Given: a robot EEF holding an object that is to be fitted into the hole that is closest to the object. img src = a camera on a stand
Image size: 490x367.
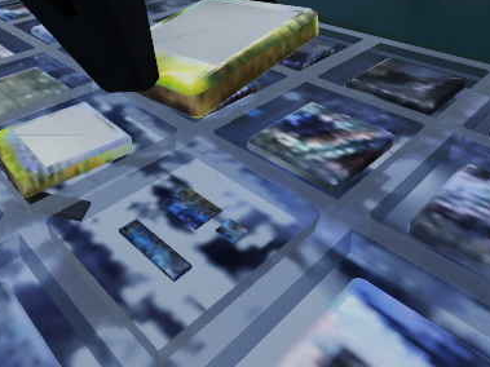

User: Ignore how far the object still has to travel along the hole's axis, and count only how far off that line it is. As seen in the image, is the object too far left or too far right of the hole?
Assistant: Too far right
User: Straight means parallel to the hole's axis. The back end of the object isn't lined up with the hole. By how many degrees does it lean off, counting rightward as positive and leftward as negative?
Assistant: -11°
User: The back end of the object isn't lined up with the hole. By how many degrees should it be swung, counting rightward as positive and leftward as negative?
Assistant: +11°
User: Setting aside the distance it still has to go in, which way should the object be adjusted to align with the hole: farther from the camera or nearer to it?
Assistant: Nearer
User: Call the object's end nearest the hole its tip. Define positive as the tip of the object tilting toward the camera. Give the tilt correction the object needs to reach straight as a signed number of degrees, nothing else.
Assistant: 3
